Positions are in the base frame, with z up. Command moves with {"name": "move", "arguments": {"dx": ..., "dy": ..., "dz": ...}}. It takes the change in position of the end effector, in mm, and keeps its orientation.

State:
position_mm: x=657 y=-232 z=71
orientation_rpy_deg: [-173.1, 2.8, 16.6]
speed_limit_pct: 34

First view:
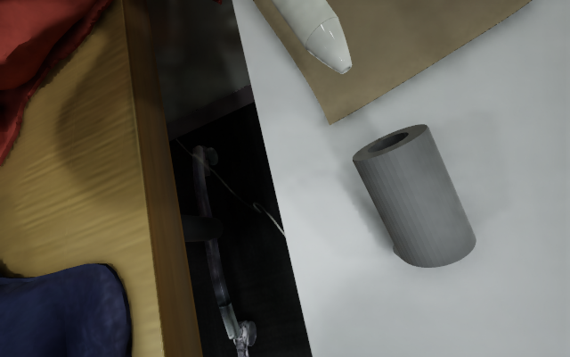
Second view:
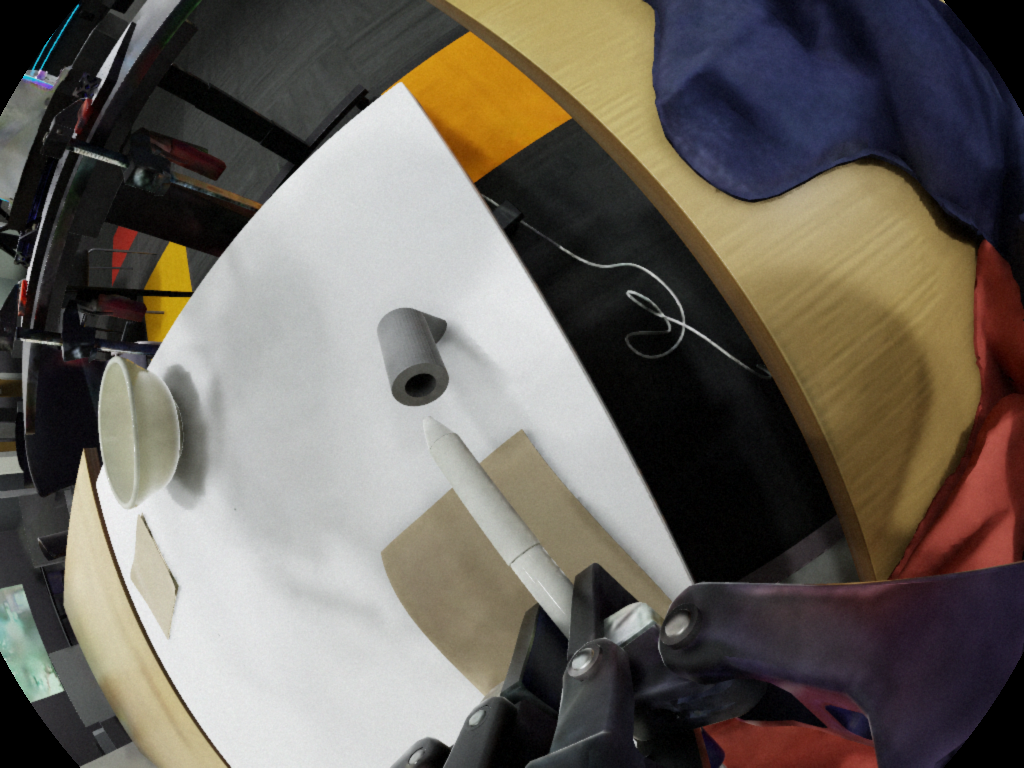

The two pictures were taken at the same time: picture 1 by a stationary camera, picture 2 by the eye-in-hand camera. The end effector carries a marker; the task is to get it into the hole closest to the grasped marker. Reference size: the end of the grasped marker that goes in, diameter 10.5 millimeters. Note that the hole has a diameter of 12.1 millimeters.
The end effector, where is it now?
x=657 y=-232 z=71
